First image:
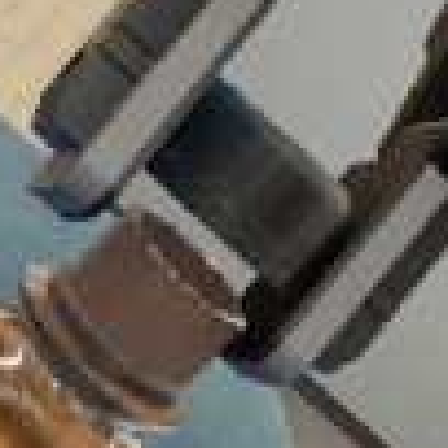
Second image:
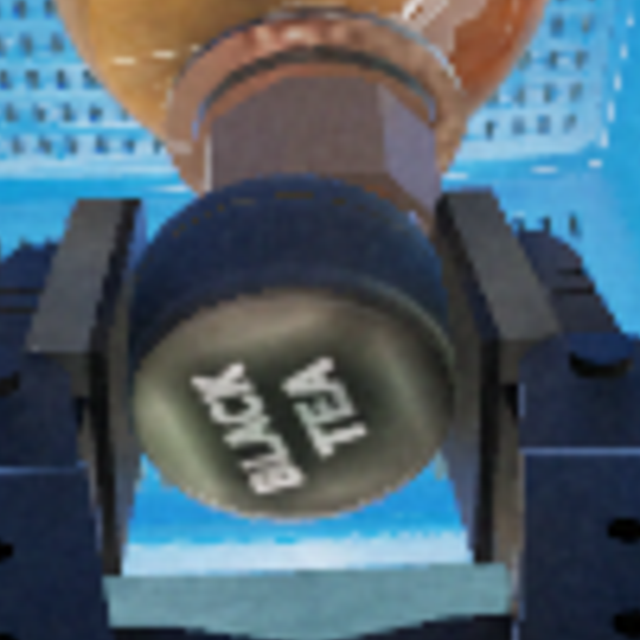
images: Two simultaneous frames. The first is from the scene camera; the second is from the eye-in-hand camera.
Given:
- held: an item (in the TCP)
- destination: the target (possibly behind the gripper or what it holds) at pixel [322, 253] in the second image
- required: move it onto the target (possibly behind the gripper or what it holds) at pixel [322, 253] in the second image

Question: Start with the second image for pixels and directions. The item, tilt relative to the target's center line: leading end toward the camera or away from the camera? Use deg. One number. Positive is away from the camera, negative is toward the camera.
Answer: +11.9
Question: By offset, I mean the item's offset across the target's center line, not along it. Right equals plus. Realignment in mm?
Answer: 3.6 mm
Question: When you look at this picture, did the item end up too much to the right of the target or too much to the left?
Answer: left
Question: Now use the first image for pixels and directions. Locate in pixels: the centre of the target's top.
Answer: (190, 264)
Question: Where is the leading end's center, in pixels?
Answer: (201, 221)
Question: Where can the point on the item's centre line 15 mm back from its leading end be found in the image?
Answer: (273, 143)
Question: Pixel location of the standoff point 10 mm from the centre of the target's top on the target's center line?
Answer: (240, 217)
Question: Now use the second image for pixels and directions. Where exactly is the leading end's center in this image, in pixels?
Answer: (288, 301)
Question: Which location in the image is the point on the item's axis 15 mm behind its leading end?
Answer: (292, 407)
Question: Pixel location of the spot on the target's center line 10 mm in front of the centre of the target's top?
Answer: (327, 333)
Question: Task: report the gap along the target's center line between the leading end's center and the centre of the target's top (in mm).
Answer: 5.8 mm
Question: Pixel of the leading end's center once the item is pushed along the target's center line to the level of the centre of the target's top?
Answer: (286, 256)
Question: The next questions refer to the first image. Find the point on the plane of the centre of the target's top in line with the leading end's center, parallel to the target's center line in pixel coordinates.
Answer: (172, 249)
